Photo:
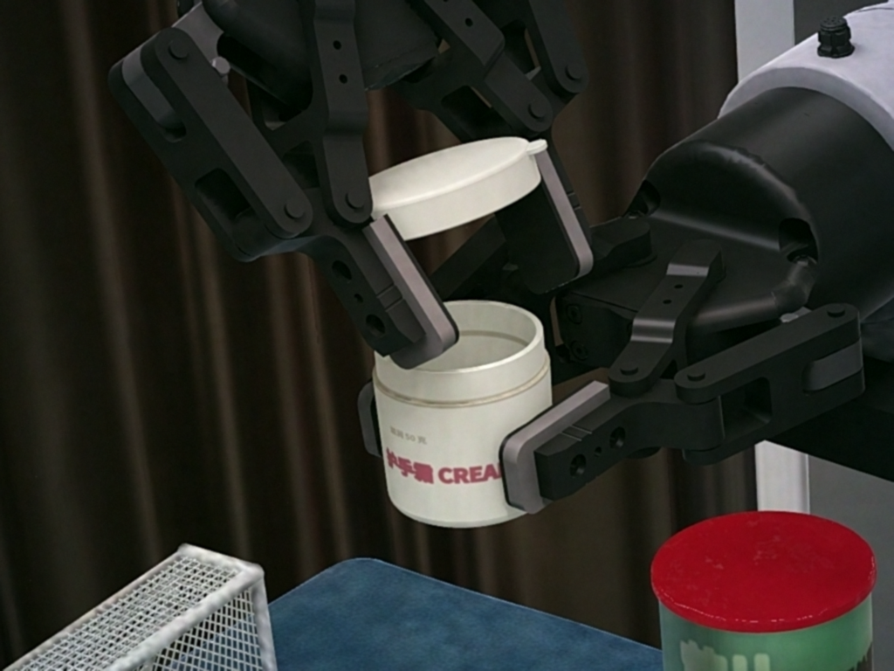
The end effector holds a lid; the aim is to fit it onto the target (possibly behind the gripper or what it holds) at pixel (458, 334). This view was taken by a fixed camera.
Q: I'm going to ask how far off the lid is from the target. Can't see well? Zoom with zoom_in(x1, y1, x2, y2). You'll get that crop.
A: zoom_in(270, 150, 630, 510)
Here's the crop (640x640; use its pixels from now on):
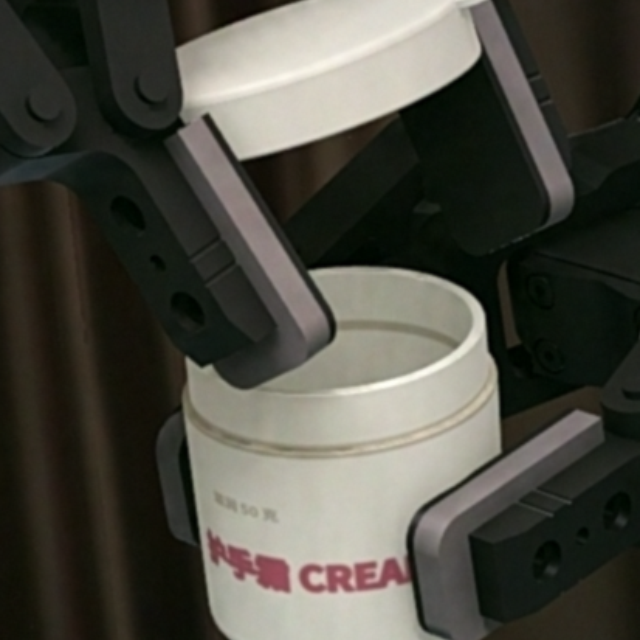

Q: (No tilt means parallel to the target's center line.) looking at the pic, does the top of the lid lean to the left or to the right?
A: left

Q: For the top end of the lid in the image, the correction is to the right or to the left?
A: right

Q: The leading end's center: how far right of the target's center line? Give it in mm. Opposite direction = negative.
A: -1

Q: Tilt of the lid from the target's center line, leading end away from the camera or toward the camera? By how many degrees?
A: 10.0° toward

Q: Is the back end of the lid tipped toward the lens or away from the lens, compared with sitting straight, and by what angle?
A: Away from the lens, 10.0°

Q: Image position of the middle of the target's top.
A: (334, 327)

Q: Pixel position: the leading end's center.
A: (308, 104)

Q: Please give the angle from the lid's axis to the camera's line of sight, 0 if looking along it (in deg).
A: 78.6

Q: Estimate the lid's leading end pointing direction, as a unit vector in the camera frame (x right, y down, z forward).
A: [0.30, 0.92, 0.24]

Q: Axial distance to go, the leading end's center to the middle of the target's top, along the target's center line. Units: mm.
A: 36 mm

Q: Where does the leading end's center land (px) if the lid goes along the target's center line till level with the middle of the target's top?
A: (330, 327)
